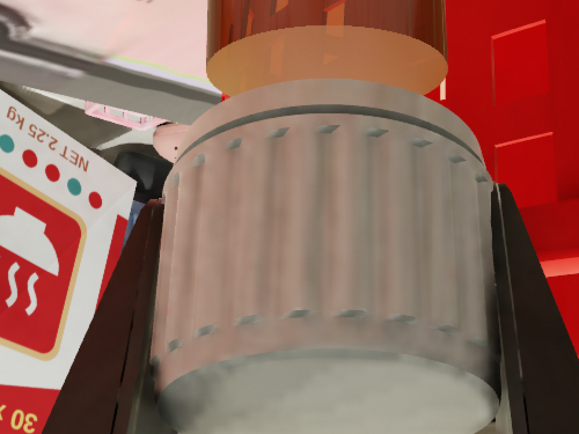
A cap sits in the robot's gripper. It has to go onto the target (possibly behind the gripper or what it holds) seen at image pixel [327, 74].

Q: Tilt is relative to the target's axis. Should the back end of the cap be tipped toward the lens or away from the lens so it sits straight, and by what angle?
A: Away from the lens, 17°

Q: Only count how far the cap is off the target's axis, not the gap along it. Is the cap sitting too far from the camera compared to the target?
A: Yes

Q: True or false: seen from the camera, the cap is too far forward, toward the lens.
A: False
